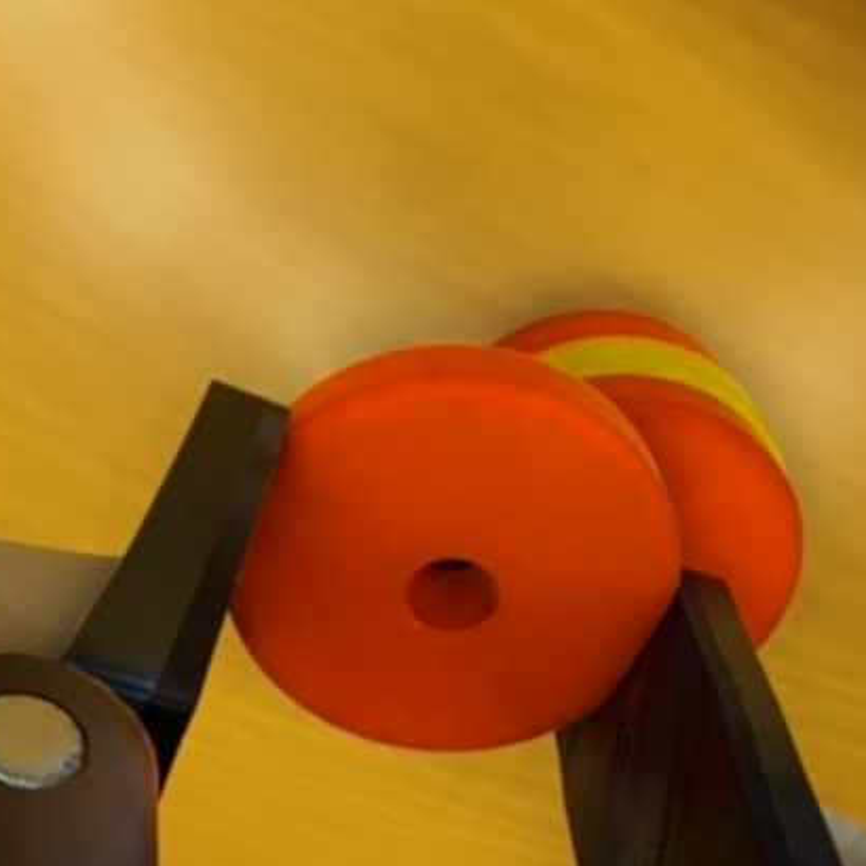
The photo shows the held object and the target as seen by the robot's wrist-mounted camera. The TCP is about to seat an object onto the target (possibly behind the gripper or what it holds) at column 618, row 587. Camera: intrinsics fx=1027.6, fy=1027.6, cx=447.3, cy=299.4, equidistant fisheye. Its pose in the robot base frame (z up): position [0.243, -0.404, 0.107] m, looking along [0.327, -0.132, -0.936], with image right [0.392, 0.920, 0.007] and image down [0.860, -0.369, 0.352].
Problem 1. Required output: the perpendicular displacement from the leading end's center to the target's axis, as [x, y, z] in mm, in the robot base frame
[13.7, 11.6, 0.0]

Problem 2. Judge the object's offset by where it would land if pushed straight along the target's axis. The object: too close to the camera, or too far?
Too close

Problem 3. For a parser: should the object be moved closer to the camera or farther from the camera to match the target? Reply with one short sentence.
It should be moved farther from the camera.

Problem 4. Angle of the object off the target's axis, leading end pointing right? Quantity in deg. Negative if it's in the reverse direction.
0

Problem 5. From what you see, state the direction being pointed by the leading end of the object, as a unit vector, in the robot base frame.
[0.01, -0.01, -1.00]

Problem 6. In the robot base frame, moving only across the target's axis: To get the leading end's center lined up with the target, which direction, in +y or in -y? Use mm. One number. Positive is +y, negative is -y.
11.6

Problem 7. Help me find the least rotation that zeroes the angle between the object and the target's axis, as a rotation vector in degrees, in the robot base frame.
[0, 1, 0]
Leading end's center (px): (450, 535)
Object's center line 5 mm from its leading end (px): (451, 568)
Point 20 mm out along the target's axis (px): (654, 732)
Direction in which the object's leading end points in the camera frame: [-0.01, -0.34, 0.94]
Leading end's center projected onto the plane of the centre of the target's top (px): (450, 519)
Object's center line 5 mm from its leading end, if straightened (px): (450, 568)
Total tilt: 1°
